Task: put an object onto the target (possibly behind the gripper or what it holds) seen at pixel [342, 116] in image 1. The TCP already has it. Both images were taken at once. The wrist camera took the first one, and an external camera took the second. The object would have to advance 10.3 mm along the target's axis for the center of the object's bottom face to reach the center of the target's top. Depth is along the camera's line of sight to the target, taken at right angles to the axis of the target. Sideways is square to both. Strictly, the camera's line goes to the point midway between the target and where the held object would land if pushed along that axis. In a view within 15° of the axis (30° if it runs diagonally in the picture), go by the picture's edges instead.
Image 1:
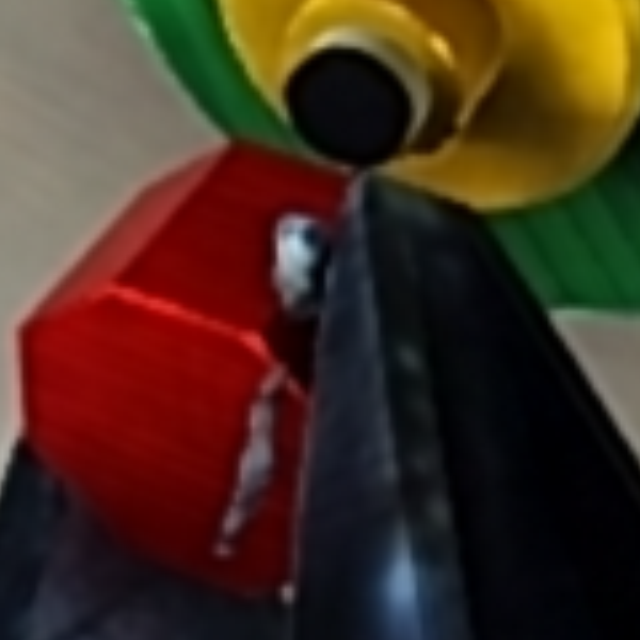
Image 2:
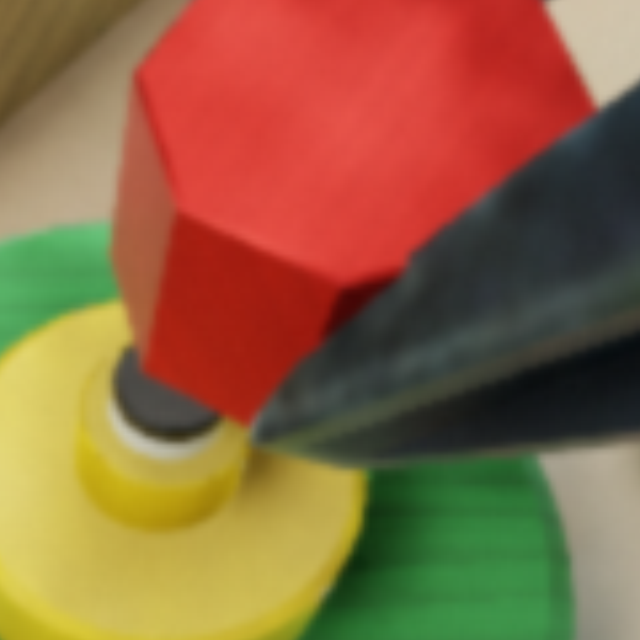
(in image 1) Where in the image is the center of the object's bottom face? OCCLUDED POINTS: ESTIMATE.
(304, 290)
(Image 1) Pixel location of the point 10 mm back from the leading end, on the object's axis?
(222, 397)
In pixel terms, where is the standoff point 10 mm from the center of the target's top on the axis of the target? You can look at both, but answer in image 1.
(266, 209)
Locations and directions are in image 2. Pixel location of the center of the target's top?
(175, 378)
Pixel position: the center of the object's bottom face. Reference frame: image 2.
(295, 284)
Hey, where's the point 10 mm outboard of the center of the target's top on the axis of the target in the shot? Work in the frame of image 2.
(197, 284)
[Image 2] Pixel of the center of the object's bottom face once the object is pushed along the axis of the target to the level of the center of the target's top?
(262, 381)
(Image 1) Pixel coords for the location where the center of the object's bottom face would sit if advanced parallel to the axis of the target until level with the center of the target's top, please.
(379, 192)
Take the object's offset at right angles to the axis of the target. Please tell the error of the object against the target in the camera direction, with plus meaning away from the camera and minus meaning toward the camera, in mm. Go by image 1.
+3.1 mm
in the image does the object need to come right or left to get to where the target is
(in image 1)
left
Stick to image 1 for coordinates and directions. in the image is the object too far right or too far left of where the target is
too far right
